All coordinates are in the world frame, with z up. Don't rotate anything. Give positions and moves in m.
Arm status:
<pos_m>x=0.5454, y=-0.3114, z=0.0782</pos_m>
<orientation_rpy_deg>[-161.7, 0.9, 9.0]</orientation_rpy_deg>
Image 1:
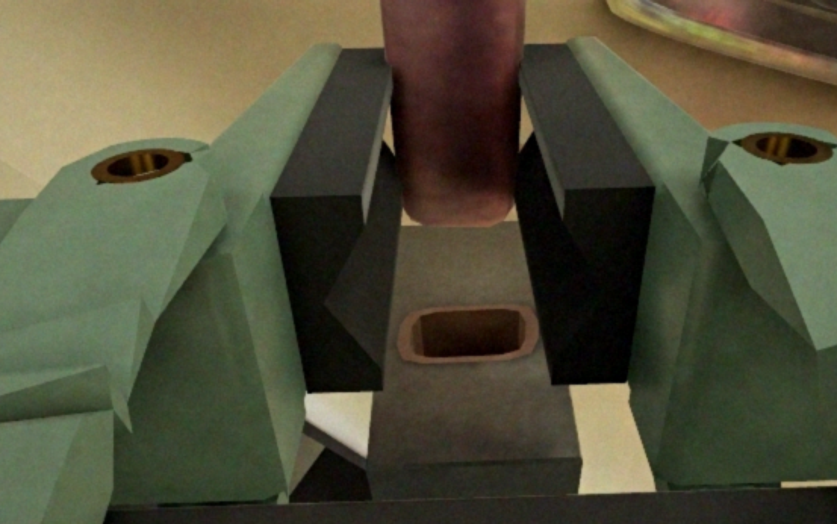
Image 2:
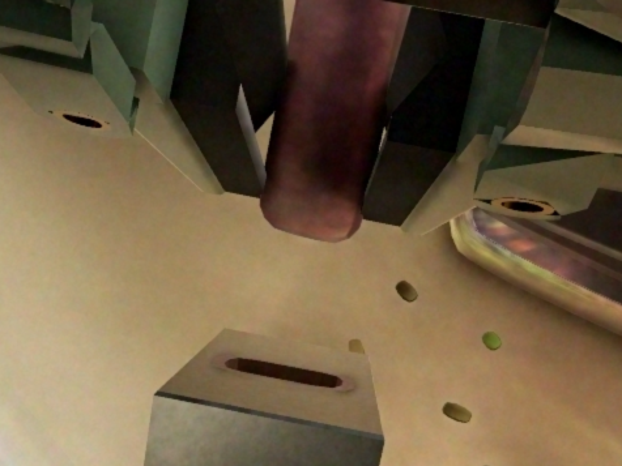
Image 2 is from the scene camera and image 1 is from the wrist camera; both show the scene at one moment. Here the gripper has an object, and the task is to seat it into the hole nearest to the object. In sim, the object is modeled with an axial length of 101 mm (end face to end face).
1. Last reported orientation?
[-161.7, 0.9, 9.0]
